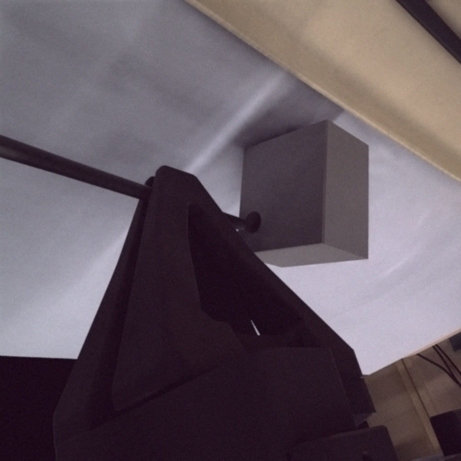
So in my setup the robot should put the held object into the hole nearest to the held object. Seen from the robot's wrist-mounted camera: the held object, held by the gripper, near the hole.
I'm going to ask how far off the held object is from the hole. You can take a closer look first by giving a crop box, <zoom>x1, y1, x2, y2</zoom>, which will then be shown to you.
<zoom>180, 180, 280, 280</zoom>
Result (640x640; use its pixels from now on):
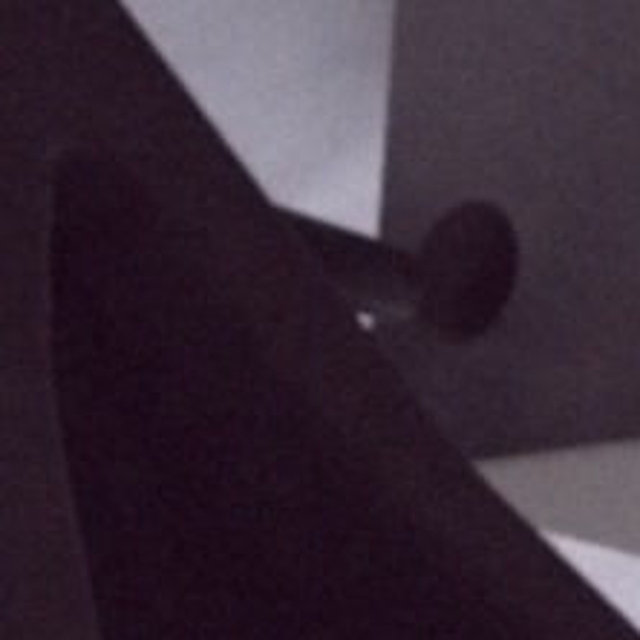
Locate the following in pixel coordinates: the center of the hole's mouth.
x=464, y=273
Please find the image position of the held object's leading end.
x=405, y=288
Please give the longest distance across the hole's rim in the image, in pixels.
150
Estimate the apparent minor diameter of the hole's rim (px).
102
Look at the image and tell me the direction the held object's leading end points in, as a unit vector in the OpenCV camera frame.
[0.72, 0.22, 0.66]
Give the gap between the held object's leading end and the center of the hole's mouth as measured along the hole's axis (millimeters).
2
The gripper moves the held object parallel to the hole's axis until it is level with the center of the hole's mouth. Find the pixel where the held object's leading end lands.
x=436, y=298
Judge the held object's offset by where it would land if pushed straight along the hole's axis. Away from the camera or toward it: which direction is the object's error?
Away from the camera.
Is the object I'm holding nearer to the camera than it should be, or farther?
It's farther than it should be.
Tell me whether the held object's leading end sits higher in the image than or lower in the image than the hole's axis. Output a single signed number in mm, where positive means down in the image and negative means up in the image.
+2
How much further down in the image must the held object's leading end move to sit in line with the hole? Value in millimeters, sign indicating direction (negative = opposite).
-2
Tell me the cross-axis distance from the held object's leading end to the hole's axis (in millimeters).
2
